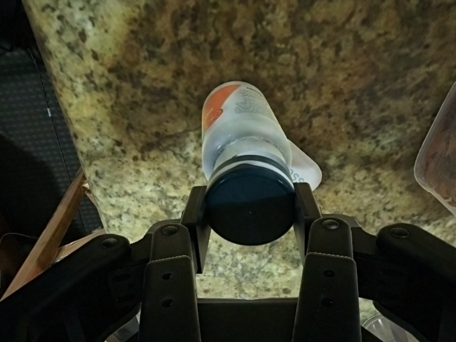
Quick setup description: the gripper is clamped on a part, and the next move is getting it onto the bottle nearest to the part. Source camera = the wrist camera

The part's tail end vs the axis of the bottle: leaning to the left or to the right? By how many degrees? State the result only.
left, 6 deg
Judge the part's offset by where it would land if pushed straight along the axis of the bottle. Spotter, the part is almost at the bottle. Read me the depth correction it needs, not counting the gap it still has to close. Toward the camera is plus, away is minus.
-3.2 mm
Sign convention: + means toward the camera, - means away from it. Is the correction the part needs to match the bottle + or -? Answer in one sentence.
The correction is -.
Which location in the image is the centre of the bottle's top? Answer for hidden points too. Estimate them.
x=253, y=185
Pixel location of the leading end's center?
x=250, y=193
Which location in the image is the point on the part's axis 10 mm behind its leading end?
x=250, y=206
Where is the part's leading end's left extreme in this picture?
x=207, y=199
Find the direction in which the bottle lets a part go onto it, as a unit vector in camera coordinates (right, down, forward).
[-0.06, -0.50, 0.86]
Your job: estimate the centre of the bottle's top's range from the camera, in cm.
16.2 cm
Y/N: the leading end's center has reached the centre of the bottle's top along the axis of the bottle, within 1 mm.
no
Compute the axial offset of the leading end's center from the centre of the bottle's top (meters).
0.0108 m
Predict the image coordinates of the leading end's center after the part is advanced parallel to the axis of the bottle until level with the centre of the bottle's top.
x=247, y=180
